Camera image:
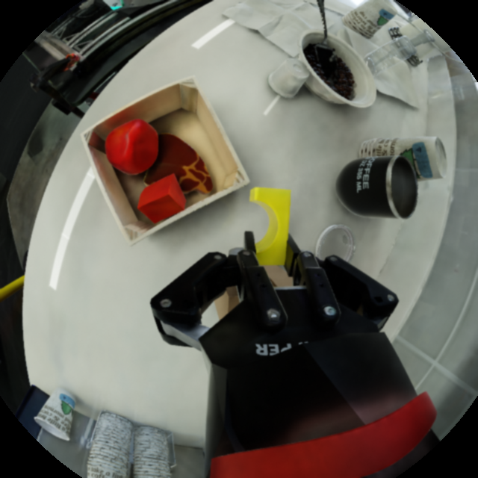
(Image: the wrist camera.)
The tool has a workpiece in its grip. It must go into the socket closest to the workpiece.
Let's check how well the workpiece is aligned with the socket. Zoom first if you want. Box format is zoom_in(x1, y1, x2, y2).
zoom_in(170, 130, 350, 310)
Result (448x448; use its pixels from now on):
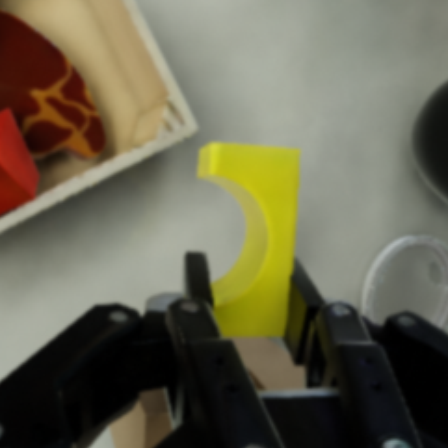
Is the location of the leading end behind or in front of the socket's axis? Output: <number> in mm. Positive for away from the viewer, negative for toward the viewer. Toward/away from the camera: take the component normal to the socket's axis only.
-15.0
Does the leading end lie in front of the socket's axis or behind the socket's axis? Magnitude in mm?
in front, 15.0 mm
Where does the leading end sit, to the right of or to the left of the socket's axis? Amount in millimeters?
right, 3.2 mm
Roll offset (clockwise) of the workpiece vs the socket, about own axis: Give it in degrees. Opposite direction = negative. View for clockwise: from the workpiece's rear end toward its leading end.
11
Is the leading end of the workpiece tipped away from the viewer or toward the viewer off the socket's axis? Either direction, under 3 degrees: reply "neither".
neither
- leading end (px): (238, 324)
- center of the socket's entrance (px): (223, 380)
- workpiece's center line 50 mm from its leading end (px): (248, 182)
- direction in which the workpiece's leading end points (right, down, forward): [-0.05, 0.99, 0.15]
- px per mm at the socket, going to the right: 2.5
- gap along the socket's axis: 27.6 mm
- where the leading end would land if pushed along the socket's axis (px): (229, 395)
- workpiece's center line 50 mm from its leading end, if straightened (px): (251, 182)
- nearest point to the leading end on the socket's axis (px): (230, 313)
